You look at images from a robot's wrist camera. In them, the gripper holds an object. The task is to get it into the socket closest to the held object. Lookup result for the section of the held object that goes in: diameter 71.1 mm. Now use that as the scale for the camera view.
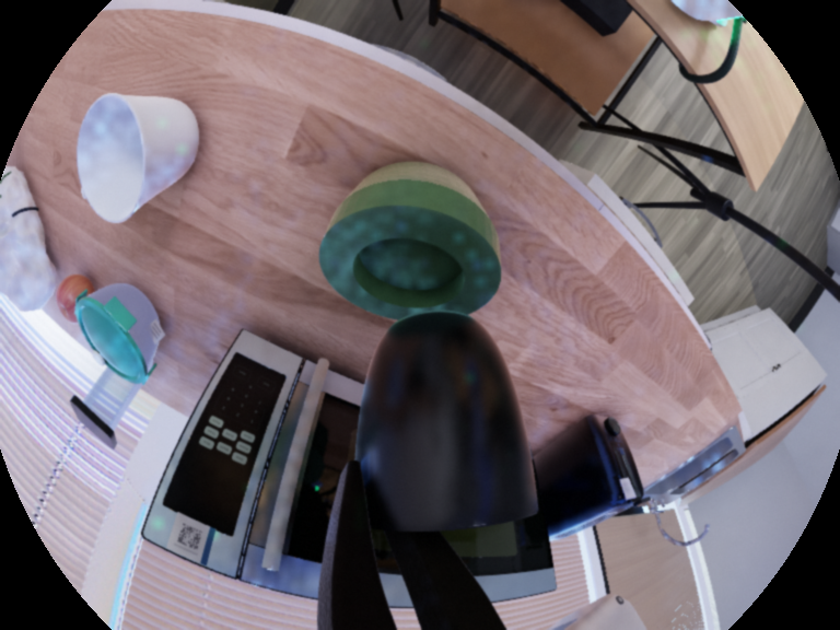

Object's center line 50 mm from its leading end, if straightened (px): (425, 424)
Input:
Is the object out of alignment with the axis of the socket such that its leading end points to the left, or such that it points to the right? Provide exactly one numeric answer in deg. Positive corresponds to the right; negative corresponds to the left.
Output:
-8
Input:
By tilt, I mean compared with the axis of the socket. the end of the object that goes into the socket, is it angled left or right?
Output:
left
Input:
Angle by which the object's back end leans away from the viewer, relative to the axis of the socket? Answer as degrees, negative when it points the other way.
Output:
-5
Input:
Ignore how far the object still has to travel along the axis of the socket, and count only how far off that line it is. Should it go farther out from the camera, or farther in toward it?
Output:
Farther in toward the camera, 2 mm.
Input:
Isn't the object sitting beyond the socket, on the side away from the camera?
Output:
Yes
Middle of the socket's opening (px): (407, 278)
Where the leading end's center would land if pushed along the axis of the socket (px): (439, 284)
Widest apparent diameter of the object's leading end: 100 px
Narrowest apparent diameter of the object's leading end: 51 px
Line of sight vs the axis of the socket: 53°
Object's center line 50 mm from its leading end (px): (440, 422)
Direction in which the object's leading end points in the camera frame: [-0.04, -0.82, 0.57]
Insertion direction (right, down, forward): [0.11, -0.86, 0.50]
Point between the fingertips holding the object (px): (362, 470)
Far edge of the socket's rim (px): (406, 307)
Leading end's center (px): (434, 338)
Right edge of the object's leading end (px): (482, 338)
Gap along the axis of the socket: 39 mm
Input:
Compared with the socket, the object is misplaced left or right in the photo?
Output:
Right
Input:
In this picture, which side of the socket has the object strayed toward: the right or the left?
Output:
It has strayed toward the right.
